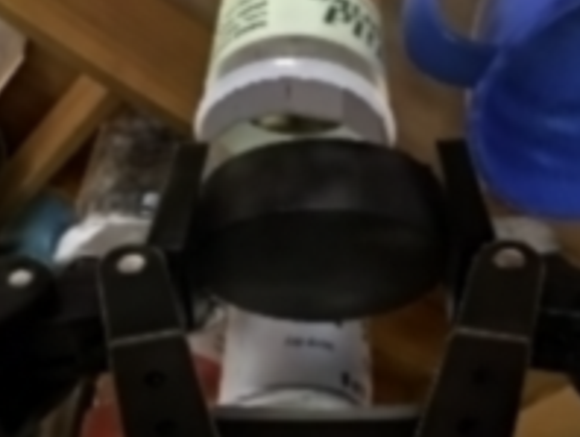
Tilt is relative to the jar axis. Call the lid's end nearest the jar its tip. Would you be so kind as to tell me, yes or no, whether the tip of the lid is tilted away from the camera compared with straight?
No

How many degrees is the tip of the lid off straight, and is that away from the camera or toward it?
9.3°, toward the camera

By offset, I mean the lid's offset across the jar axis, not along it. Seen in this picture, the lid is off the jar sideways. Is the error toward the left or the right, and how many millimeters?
Toward the right, 6.4 mm

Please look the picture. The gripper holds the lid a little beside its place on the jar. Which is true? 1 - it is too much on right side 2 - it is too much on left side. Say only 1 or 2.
1

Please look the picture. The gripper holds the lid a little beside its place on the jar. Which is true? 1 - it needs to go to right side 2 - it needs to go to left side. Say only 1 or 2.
2

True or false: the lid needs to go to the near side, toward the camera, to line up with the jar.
False
